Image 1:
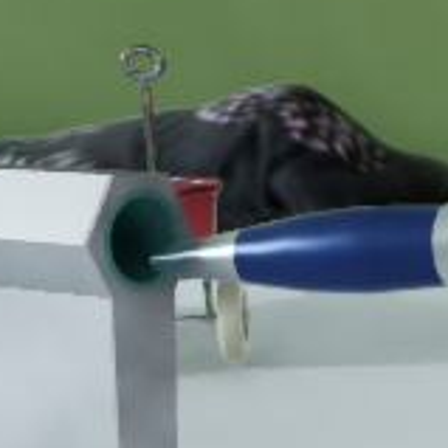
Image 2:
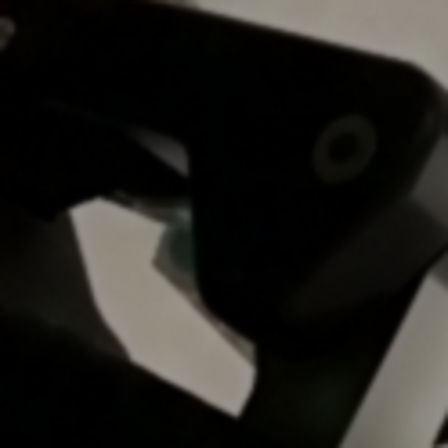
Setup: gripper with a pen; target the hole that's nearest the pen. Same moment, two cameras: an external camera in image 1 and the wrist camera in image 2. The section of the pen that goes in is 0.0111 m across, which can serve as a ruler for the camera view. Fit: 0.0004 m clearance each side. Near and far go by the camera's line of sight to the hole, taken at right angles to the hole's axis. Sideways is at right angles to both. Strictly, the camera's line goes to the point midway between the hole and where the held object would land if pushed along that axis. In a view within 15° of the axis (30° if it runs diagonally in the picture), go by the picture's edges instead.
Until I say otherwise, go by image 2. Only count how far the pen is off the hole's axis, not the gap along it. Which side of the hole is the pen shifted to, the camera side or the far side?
The far side, 3.5 mm.

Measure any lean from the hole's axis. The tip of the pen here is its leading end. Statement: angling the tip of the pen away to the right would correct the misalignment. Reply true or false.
false
